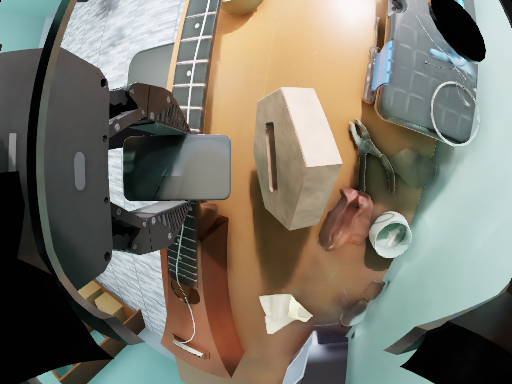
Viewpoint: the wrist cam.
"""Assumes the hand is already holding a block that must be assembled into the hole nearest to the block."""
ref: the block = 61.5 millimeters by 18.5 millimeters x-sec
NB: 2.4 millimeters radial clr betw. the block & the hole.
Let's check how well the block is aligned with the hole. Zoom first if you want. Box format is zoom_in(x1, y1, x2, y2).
zoom_in(80, 30, 350, 300)
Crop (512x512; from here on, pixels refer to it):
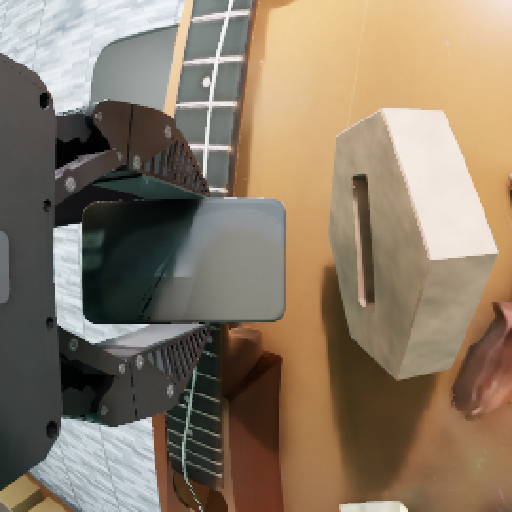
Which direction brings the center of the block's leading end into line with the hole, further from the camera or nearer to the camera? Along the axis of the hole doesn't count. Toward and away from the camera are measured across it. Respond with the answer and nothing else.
nearer
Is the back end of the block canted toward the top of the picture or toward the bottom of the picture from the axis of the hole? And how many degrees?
7 degrees up
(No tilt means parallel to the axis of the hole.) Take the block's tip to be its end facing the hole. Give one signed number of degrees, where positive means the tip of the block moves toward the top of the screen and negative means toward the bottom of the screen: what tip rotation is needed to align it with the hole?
7
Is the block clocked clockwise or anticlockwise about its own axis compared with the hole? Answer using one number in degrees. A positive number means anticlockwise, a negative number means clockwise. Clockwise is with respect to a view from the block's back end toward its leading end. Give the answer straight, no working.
7
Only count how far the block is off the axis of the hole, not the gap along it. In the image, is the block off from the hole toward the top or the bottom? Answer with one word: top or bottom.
bottom
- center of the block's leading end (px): (285, 260)
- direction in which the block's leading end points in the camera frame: [0.98, -0.01, 0.21]
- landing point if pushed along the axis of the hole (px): (352, 253)
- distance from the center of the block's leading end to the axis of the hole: 19.4 mm
